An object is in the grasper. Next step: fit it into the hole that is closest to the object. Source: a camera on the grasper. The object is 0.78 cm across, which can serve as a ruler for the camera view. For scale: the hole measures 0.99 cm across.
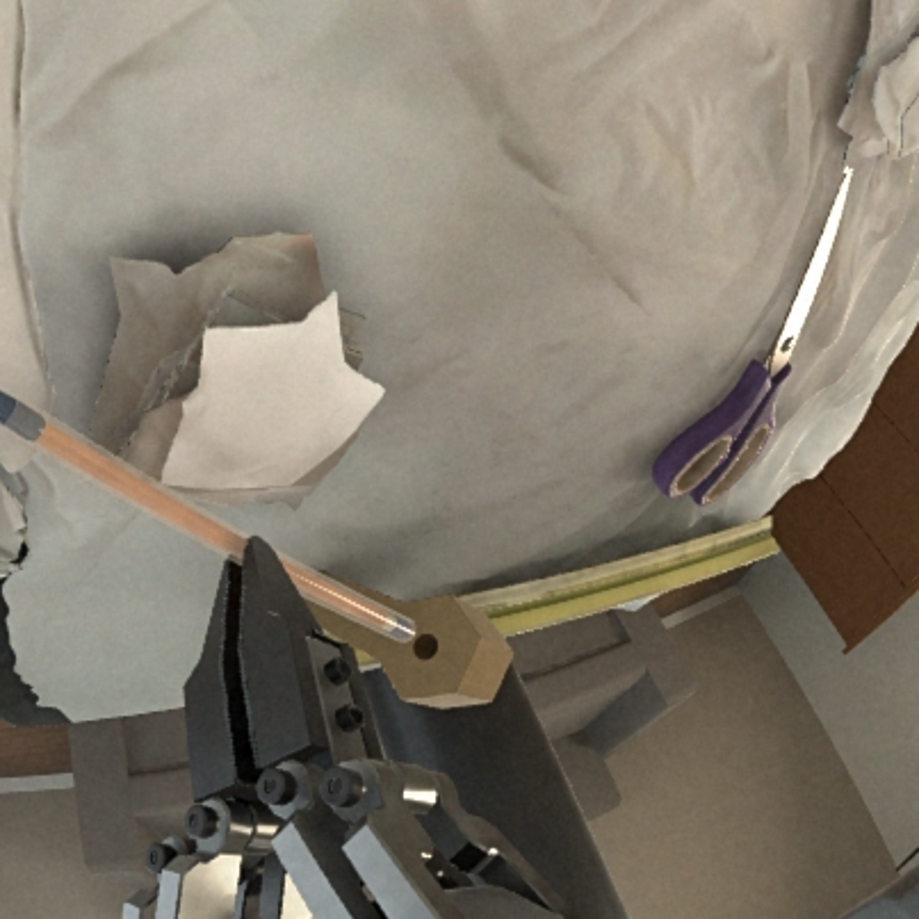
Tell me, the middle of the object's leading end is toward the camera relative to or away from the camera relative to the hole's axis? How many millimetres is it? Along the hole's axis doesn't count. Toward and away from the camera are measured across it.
toward, 9.7 mm
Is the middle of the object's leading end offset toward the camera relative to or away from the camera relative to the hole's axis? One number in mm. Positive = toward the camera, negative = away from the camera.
9.7
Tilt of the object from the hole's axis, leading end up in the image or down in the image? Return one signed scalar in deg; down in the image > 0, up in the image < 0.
2
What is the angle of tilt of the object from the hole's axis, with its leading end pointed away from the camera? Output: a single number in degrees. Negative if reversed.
-8
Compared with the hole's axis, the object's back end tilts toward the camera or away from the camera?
away
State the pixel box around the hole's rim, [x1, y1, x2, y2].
[413, 633, 438, 660]
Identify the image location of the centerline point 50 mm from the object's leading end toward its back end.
[295, 576]
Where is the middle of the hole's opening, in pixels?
[425, 646]
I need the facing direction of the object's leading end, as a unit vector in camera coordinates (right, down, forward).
[0.65, 0.52, 0.55]
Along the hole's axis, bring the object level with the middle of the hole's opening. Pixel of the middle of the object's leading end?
[450, 649]
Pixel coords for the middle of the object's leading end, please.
[406, 631]
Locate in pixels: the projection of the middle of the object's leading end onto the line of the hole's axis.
[379, 628]
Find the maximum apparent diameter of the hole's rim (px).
27 px
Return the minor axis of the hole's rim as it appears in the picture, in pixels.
24 px
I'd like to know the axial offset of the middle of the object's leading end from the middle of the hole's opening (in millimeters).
33.1 mm
